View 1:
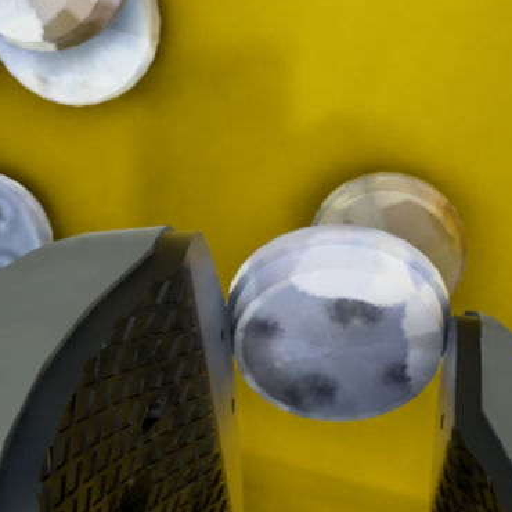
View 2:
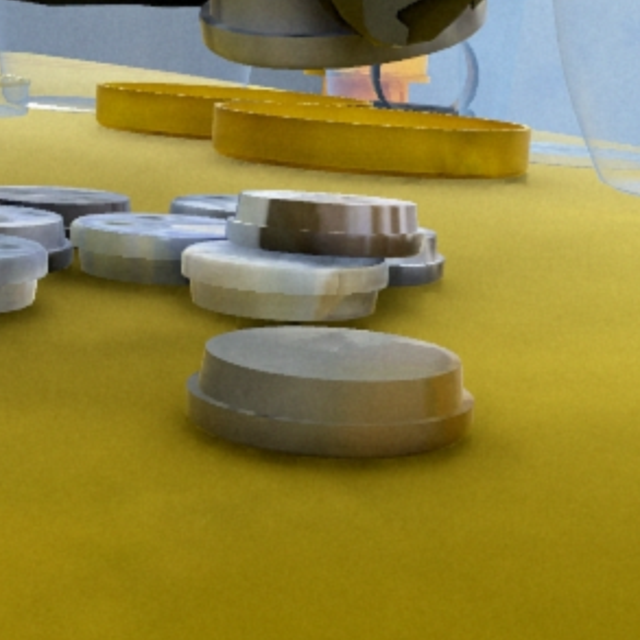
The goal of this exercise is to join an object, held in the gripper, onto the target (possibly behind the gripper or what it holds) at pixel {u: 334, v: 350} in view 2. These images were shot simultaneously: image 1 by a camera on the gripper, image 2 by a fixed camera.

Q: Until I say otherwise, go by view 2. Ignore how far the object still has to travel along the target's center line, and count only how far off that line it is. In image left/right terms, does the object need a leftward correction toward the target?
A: No

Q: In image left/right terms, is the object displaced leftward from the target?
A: Yes

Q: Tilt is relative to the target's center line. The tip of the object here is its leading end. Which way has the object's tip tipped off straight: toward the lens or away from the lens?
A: Away from the lens, by 14.5°.

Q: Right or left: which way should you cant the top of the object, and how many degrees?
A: Right, 9.2 degrees

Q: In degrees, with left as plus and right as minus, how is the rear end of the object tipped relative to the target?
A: +9.2°

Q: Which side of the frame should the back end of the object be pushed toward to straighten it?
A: Right

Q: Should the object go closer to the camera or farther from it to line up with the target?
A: Closer

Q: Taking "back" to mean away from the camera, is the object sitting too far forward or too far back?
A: too far back

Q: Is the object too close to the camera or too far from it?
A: Too far
